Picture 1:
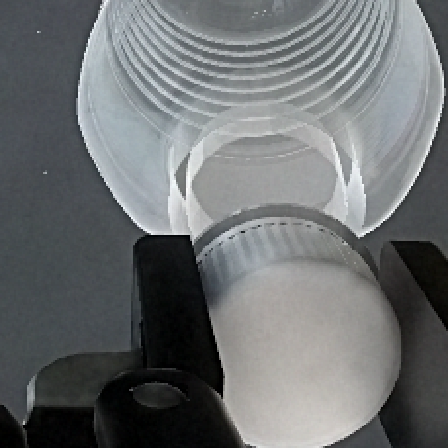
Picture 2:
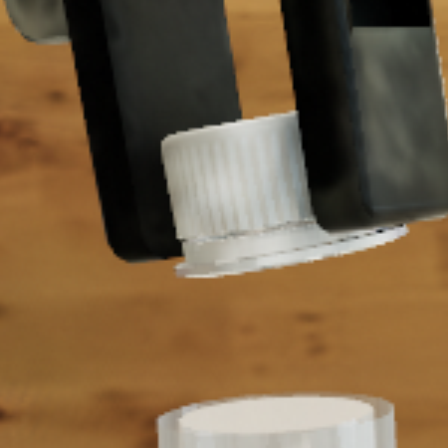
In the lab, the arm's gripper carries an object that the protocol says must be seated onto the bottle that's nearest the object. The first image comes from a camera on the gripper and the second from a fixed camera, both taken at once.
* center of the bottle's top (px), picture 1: (266, 207)
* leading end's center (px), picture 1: (272, 301)
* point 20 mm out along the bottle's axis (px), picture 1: (271, 272)
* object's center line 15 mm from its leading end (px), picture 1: (293, 354)
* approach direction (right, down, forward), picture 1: [0.12, -0.37, 0.92]
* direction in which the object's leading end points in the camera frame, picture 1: [0.00, -0.31, 0.95]
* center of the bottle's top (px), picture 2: (276, 413)
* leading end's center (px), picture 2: (293, 257)
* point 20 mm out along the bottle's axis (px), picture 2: (268, 239)
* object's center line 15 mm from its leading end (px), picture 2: (270, 130)
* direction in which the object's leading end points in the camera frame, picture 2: [0.17, 0.98, 0.05]
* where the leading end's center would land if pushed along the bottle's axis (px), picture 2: (299, 404)
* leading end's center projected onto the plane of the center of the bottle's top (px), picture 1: (267, 243)

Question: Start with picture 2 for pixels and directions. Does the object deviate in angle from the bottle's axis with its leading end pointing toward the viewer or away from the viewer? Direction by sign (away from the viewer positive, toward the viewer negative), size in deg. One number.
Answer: -1.2

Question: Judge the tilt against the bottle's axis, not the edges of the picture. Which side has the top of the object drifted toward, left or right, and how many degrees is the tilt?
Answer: Left, 7.8°

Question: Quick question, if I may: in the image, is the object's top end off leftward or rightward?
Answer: It is off 7.8° leftward.

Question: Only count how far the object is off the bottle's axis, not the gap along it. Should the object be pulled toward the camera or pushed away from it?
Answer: pulled

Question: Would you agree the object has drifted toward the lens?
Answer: No

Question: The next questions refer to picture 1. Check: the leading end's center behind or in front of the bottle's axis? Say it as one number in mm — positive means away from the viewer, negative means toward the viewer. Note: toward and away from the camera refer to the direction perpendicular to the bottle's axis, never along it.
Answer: 5

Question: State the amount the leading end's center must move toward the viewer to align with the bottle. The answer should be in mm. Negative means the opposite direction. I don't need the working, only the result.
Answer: 5
